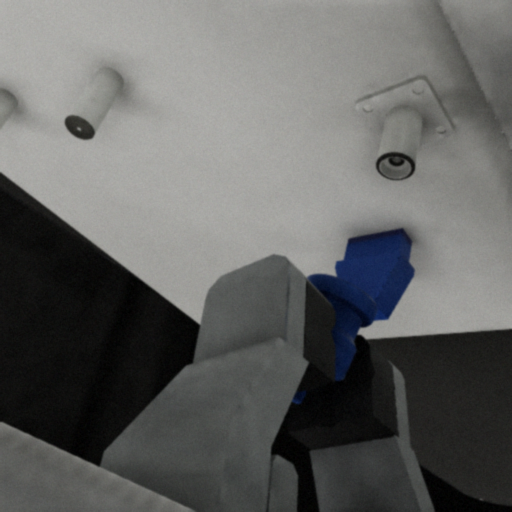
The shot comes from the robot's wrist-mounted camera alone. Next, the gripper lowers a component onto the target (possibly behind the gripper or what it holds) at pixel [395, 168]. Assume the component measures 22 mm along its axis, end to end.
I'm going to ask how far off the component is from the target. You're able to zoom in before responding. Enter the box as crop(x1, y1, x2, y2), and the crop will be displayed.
crop(230, 90, 490, 350)
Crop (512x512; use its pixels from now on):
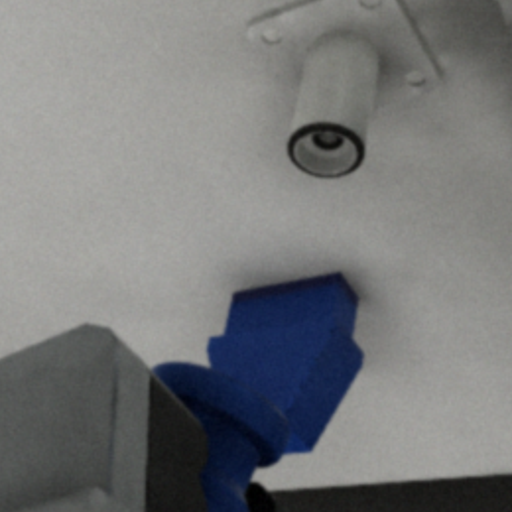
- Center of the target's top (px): (325, 153)
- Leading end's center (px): (220, 400)
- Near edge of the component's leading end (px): (222, 370)
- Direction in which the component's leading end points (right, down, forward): [0.45, -0.83, 0.34]
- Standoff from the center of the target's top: 32.6 mm
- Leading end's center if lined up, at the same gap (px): (277, 402)
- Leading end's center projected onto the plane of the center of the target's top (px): (274, 157)
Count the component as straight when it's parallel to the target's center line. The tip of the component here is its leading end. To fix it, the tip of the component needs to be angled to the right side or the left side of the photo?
It needs to be angled to the left side.
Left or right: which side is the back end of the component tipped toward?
Left
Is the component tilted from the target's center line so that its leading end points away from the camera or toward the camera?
Toward
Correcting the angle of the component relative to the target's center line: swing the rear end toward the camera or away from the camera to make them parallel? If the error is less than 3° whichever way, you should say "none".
Toward
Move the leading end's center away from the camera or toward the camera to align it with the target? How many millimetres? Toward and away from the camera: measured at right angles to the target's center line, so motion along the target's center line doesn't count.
Toward, 1.8 mm
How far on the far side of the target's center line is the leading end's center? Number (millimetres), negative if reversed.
1.8
